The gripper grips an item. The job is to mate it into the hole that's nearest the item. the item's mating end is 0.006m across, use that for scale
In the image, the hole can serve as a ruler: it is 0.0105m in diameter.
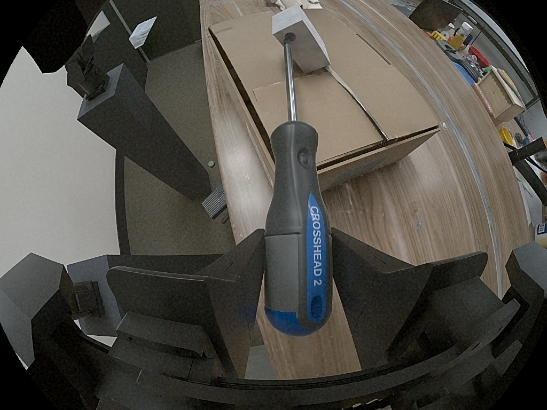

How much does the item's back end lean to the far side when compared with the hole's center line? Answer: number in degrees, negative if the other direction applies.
0
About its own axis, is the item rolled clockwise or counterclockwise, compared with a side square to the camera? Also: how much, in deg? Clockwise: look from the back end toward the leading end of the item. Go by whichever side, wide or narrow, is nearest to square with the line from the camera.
Hard to tell from this view: somewhere between 22° clockwise and 22° counterclockwise. A closer look or another angle would help.
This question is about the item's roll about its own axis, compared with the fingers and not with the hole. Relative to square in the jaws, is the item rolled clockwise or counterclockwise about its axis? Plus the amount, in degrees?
Can't tell exactly from this view: somewhere between 5° clockwise and 40° counterclockwise. I'd look again from closer, or from another side.
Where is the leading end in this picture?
(286, 38)
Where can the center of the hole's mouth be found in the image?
(290, 36)
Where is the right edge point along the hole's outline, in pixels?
(296, 36)
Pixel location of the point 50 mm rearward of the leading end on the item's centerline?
(289, 71)
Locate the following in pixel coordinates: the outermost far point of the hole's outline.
(290, 41)
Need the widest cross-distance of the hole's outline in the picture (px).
12 px
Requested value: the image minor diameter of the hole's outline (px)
9 px
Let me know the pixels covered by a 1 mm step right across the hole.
1.1
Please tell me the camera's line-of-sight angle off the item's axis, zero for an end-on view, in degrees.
31°
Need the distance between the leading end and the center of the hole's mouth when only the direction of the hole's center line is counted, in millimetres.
3 mm
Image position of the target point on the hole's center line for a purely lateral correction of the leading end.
(290, 38)
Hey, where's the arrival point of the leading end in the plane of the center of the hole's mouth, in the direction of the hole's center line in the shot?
(286, 37)
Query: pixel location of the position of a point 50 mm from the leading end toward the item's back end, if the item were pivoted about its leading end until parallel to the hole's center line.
(289, 71)
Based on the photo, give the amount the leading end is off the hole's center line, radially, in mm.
4 mm
